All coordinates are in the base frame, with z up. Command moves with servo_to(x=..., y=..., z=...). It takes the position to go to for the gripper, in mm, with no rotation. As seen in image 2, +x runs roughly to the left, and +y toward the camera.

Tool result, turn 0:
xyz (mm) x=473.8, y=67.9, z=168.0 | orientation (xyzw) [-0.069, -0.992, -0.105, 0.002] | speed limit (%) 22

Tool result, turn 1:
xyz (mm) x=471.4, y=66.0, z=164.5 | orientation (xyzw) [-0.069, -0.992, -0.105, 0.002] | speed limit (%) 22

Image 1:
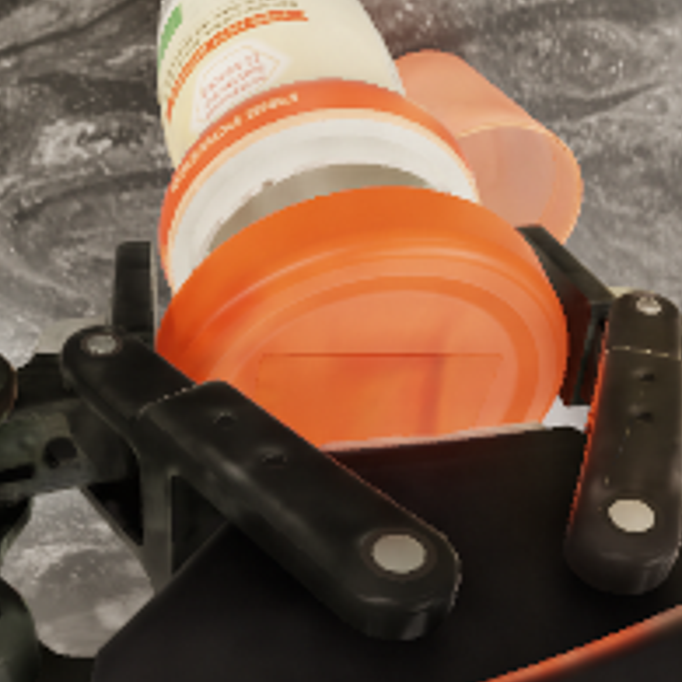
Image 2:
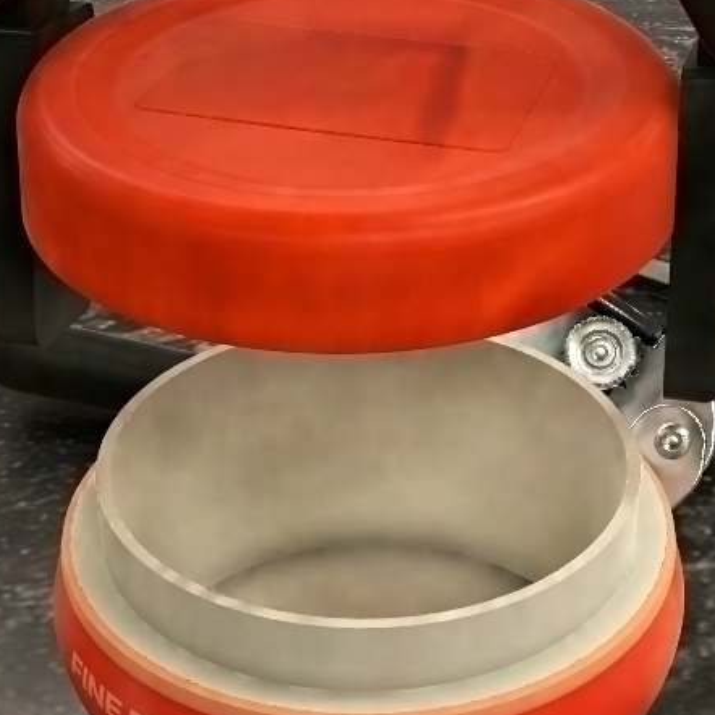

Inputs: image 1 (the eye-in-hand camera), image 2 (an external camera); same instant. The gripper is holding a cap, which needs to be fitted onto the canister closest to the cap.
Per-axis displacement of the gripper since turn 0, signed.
x=-2.4, y=-1.9, z=-3.5
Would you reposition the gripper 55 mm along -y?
servo_to(x=471.4, y=11.0, z=164.5)
